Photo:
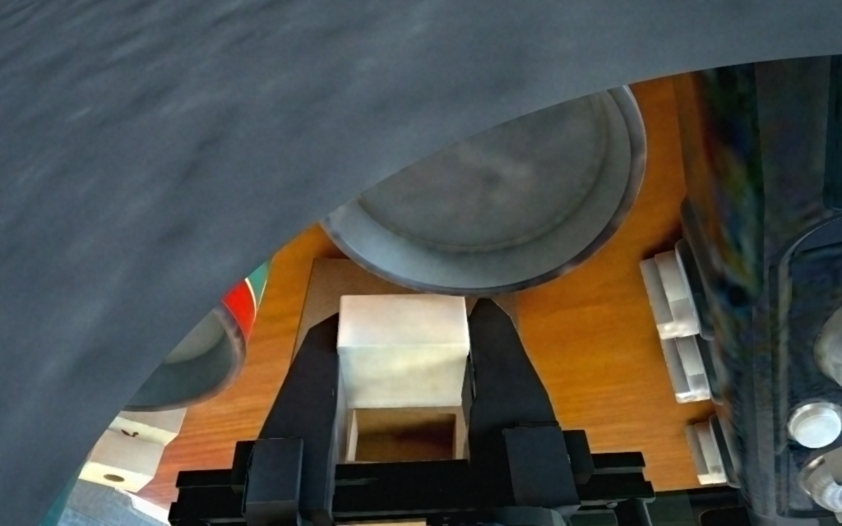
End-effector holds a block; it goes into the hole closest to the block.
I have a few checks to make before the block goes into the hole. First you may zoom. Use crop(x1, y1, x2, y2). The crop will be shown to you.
crop(260, 270, 500, 510)
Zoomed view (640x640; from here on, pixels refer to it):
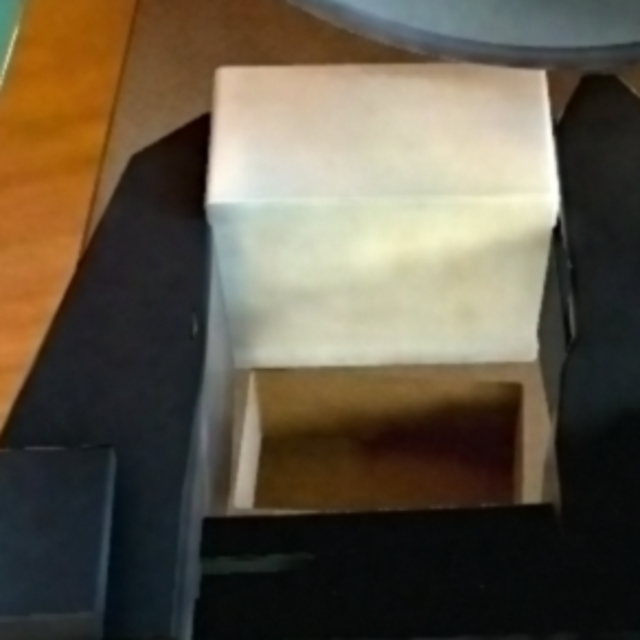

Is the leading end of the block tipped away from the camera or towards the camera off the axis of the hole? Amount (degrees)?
Towards, 1°

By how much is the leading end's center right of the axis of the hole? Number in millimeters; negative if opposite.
0.3

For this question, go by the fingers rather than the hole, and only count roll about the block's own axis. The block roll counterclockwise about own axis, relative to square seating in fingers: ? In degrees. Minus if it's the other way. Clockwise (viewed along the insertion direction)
-1

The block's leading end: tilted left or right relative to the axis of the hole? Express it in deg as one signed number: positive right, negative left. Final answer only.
0

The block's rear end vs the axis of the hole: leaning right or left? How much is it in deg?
0°

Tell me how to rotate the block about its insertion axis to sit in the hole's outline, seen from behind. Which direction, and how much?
Clockwise, 5 degrees

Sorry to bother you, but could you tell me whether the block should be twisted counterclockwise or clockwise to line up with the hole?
Clockwise

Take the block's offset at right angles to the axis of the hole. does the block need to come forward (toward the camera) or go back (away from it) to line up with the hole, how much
forward, 5.6 mm

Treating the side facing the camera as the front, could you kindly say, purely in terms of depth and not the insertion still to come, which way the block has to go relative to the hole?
Toward the front

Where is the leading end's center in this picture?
(383,298)

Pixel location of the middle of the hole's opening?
(382,443)

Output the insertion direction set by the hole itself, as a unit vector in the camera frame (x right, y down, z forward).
[-0.02, 0.66, 0.75]

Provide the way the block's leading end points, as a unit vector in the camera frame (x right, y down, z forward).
[-0.02, 0.67, 0.74]

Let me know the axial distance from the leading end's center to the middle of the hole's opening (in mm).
22.5 mm

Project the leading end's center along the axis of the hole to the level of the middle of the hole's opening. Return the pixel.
(384,396)

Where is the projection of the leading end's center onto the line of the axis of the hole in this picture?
(381,347)

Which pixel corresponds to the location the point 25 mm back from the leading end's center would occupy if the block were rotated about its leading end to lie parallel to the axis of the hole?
(381,161)
